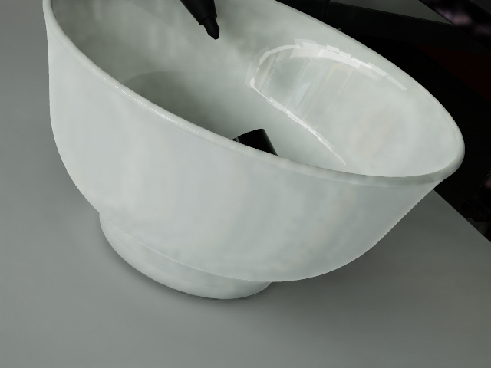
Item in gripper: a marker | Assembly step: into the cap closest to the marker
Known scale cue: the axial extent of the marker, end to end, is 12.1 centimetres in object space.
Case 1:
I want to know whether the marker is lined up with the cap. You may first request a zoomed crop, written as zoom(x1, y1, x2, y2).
zoom(140, 0, 380, 240)
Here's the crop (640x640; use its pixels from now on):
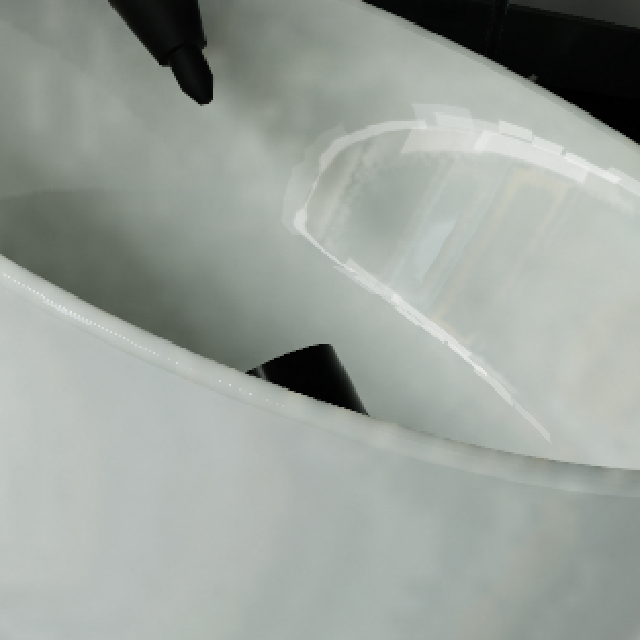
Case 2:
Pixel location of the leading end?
[207, 104]
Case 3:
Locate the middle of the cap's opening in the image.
[271, 374]
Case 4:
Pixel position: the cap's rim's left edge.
[218, 400]
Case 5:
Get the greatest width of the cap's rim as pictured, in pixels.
118
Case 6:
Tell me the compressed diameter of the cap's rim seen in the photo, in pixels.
24
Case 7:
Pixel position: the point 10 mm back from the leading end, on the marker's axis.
[171, 29]
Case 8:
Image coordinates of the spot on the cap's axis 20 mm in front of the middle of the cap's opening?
[199, 220]
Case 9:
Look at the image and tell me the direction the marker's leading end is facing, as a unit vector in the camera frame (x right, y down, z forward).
[0.42, 0.89, -0.16]
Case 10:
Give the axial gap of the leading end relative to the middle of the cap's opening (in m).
0.032
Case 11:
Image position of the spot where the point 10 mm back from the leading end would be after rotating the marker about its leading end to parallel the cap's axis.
[171, 29]
